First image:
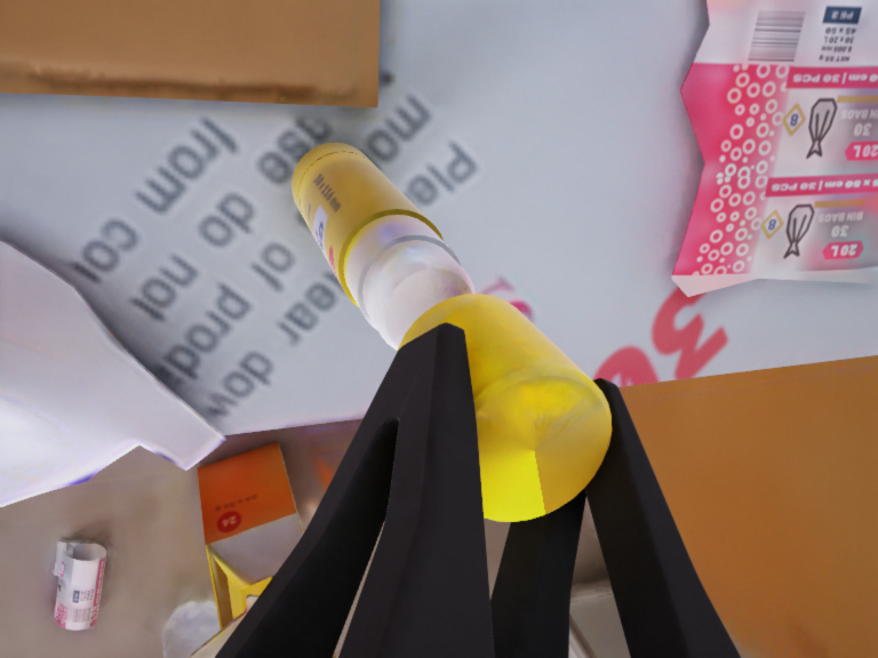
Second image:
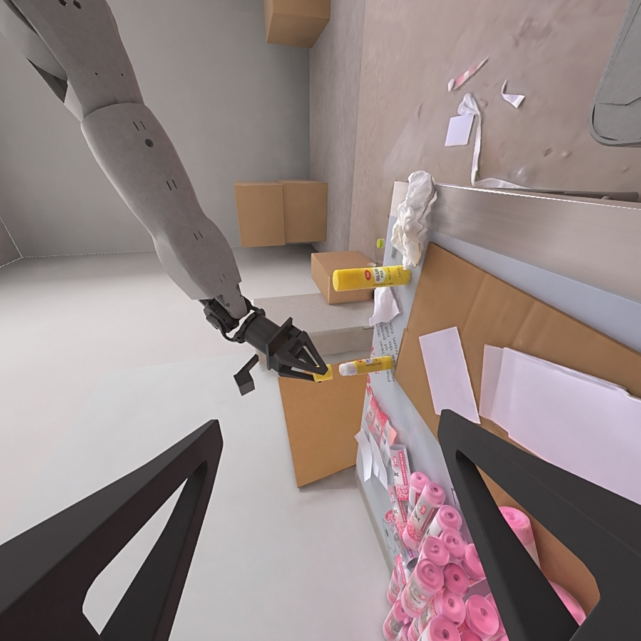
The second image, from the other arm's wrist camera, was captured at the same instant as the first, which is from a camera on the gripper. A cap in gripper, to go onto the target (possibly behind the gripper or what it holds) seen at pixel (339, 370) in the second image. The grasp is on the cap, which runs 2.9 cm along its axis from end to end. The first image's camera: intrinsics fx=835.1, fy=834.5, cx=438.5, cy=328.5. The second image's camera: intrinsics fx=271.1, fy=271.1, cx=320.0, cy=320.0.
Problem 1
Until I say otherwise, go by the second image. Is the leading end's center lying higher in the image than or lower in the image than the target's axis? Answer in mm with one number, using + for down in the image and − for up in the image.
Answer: -0.6

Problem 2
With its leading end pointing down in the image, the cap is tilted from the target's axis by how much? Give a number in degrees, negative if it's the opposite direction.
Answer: -1

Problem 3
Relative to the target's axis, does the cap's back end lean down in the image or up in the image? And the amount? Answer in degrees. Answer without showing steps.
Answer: 1 degree down

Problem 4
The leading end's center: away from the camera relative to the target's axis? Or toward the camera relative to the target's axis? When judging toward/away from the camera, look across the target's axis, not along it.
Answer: away

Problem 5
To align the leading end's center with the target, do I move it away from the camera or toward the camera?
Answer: toward
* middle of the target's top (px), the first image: x=432, y=315
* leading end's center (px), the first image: x=465, y=363
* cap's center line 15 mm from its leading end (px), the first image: x=497, y=404
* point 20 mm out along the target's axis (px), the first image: x=467, y=362
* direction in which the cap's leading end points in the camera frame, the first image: [-0.31, -0.39, 0.87]
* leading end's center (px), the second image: x=330, y=371
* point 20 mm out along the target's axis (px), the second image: x=328, y=372
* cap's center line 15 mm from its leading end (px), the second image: x=322, y=373
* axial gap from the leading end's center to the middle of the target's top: 16.8 mm
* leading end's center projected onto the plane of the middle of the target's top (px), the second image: x=339, y=370
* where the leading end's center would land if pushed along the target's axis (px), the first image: x=436, y=324
